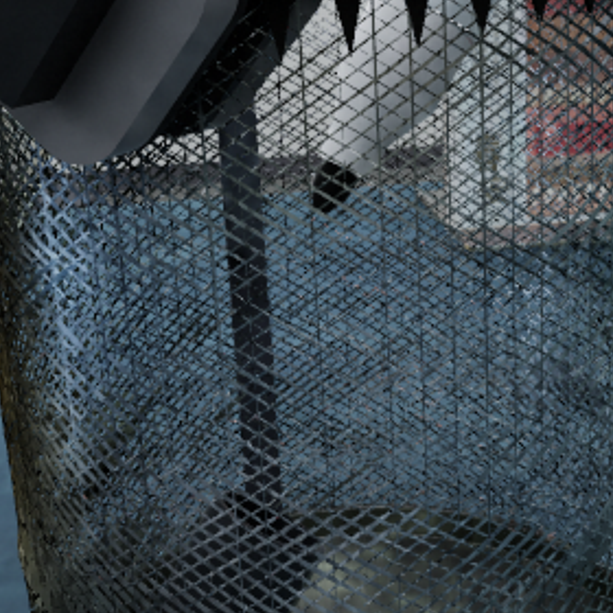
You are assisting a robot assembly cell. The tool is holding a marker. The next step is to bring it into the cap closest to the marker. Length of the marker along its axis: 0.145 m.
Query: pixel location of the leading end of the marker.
[317, 213]
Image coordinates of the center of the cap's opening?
[271, 521]
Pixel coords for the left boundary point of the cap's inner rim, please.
[222, 495]
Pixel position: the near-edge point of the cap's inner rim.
[266, 535]
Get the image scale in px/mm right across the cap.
8.6
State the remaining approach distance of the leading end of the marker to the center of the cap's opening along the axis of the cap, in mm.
34 mm
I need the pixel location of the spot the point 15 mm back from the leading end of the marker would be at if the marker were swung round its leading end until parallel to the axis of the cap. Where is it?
[377, 101]
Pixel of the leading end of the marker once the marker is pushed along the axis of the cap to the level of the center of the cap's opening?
[180, 467]
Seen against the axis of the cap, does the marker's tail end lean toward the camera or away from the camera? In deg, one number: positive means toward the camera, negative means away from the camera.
-2
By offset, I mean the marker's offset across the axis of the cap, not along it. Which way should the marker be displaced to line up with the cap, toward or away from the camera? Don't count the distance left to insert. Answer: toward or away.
toward
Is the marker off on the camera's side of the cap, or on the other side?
the other side
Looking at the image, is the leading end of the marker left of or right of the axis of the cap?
Left
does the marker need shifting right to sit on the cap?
yes
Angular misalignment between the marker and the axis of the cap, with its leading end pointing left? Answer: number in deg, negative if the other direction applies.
0
